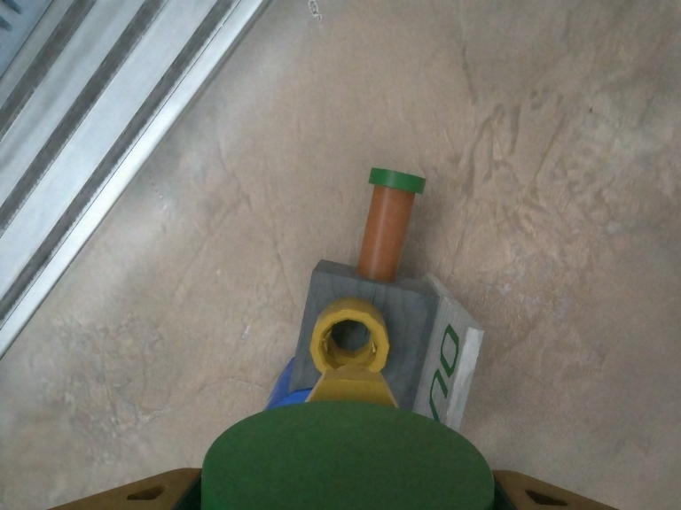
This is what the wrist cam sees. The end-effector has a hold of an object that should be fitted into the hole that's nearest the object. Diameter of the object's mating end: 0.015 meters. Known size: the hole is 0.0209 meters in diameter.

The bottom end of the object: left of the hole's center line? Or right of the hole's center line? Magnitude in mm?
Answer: right, 2.3 mm

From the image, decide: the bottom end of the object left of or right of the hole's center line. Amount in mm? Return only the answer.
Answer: right, 2.3 mm

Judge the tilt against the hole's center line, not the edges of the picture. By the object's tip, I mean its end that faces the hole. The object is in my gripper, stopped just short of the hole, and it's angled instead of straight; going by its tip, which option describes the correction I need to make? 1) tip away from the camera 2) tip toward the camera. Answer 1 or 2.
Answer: 2

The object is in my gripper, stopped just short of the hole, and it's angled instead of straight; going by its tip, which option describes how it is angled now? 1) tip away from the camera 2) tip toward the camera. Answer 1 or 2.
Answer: 1
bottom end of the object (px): (353, 386)
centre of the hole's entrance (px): (349, 347)
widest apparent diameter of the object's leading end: 49 px
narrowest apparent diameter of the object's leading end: 47 px
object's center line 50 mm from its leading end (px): (347, 478)
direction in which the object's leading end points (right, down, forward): [0.05, -0.08, 1.00]
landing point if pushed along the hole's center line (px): (355, 348)
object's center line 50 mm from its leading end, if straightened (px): (347, 488)
